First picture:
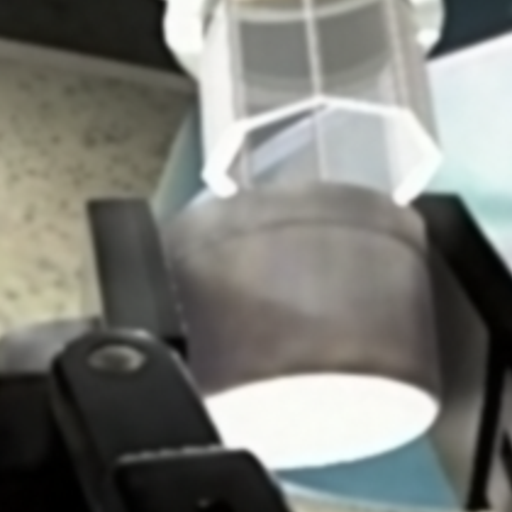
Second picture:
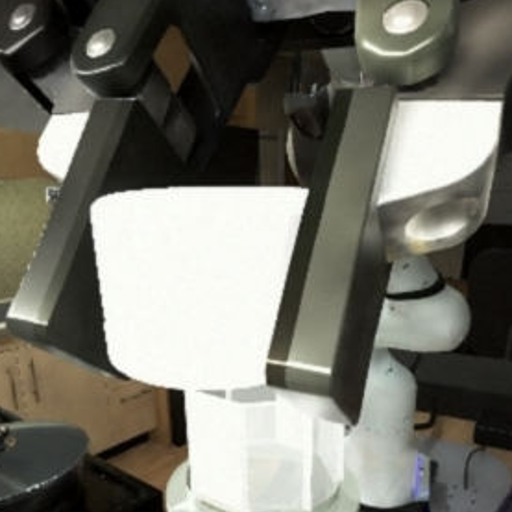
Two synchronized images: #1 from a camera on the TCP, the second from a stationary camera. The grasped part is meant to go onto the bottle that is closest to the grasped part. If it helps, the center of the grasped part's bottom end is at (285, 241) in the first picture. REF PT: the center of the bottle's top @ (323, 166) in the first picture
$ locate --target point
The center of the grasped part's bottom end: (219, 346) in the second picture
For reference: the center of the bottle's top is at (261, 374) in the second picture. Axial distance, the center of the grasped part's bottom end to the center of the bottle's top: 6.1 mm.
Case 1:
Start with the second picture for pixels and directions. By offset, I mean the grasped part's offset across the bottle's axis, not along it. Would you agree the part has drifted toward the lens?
Yes
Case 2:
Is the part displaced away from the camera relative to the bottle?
No
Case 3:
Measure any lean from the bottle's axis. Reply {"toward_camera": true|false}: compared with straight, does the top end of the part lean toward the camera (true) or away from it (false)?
{"toward_camera": true}
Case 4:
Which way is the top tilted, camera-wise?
Toward the camera.
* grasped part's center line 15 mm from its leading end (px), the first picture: (296, 366)
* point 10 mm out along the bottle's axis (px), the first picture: (331, 243)
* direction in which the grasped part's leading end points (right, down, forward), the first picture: [-0.02, -0.92, 0.38]
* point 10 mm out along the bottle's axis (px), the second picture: (260, 313)
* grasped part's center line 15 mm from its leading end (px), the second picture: (212, 246)
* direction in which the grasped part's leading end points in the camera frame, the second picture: [0.03, 0.91, 0.41]
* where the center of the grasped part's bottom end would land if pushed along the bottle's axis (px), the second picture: (221, 384)
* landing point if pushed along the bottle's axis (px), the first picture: (281, 196)
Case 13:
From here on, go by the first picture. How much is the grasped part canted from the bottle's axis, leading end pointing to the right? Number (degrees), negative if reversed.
-1
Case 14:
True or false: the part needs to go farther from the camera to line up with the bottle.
False
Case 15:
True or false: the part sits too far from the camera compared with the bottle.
True
